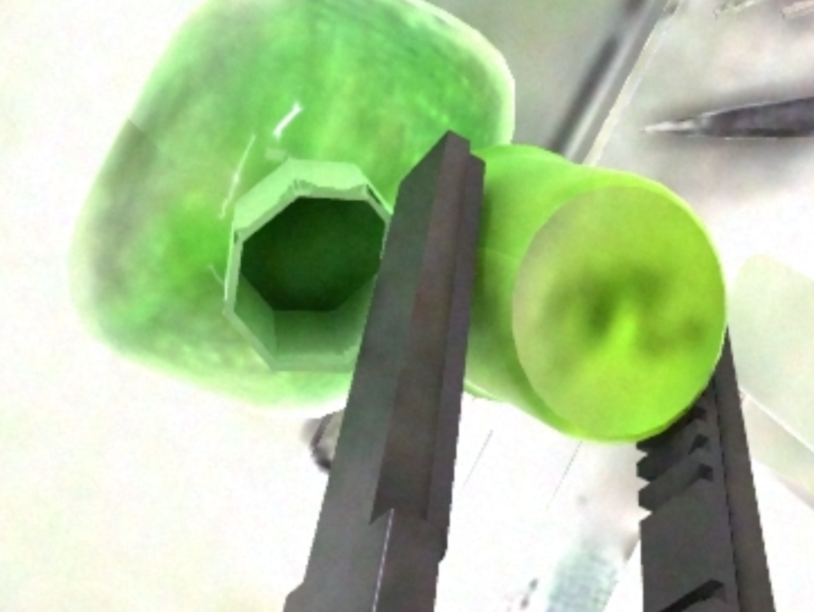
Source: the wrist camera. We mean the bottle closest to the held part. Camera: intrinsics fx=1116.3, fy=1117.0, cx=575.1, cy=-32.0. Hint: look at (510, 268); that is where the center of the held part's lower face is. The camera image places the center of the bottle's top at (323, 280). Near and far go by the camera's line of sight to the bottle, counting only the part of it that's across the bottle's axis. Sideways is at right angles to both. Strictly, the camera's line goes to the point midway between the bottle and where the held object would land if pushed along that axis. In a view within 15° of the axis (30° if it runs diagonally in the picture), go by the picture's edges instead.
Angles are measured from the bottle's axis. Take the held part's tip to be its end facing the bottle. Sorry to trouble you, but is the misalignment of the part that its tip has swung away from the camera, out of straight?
Yes
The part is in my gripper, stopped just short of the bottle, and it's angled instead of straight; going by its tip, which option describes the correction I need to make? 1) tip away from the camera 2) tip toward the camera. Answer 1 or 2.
2
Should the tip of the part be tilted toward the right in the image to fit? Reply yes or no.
yes
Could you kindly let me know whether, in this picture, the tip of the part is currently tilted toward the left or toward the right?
The tip is tilted toward the left.
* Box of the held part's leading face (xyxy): [393, 144, 615, 398]
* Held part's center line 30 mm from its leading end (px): (606, 286)
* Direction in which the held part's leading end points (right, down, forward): [-0.46, 0.16, 0.87]
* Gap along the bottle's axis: 16 mm
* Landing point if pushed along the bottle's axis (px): (487, 243)
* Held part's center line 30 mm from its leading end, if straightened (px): (566, 330)
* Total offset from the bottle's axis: 27 mm
